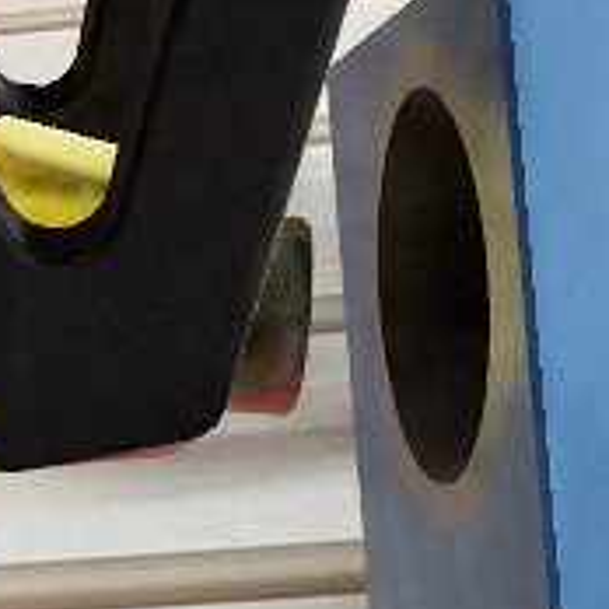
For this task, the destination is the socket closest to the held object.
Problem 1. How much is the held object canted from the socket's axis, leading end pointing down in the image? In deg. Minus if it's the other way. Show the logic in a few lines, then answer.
Leading end at (301, 318)
10 mm back along its center line: (149, 308)
If it were straight, that would be at (150, 327)
The difference has a component of 19.4 px up in the image
At about 15.32 px/mm, that's 19.4 / 15.32 = 1.3 mm
Its back end leans asin(1.3 / 10) = 7° that way, so its leading end points down in the image
=> 7
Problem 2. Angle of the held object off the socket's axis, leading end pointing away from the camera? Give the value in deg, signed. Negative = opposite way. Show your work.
If it were straight, the held object would be seen about 78° from end-on
It's seen about 84° from end-on
Its back end leans 84 - 78 = 6° farther from the camera, so its leading end points closer to the camera
=> -6
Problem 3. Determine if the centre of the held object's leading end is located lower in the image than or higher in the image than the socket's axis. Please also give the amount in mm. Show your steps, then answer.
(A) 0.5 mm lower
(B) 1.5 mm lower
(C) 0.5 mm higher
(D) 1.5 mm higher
Leading end at (301, 318), socket at (429, 288)
Gap along the axis ≈ 8.5 mm
Pushed straight in, it lands at (424, 310)
Its miss has a component of 21.8 px down in the image
Scale that way ≈ 14.98 px/mm
Offset = 21.8 / 14.98 = 1.5 mm
=> B
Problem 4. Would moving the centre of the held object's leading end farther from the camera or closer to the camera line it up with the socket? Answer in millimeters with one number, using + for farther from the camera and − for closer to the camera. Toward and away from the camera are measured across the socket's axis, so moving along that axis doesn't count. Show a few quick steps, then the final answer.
Leading end at (301, 318), socket at (429, 288)
Gap along the axis ≈ 8.5 mm
Pushed straight in, it lands at (424, 310)
Its miss has a component of 6.5 px farther from the camera
Scale that way ≈ 3.96 px/mm
Offset = 6.5 / 3.96 = 1.6 mm
=> -1.6
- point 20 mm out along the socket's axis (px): (129, 306)
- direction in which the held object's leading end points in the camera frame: [0.98, 0.06, 0.17]
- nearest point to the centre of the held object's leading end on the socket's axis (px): (304, 295)
